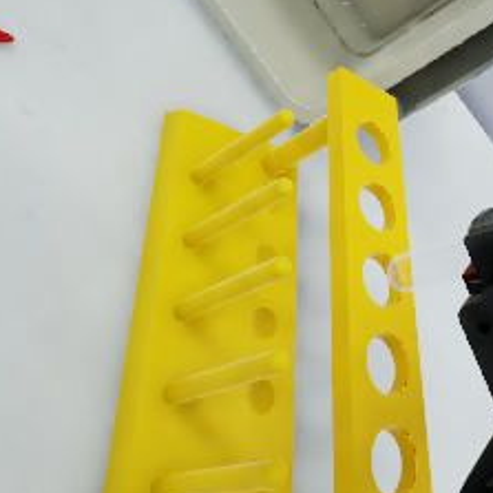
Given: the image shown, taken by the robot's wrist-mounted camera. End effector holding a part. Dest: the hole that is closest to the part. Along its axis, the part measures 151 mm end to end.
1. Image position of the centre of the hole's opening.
(383, 279)
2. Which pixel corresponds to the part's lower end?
(390, 276)
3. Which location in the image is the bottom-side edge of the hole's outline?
(392, 306)
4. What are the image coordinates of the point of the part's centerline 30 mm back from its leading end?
(455, 260)
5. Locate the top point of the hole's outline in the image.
(374, 252)
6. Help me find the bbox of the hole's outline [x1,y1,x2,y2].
[363, 252, 401, 307]
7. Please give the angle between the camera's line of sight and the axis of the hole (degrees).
50°
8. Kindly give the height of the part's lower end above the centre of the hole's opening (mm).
3.8 mm
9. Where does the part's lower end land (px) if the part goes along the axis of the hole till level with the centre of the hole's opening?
(383, 279)
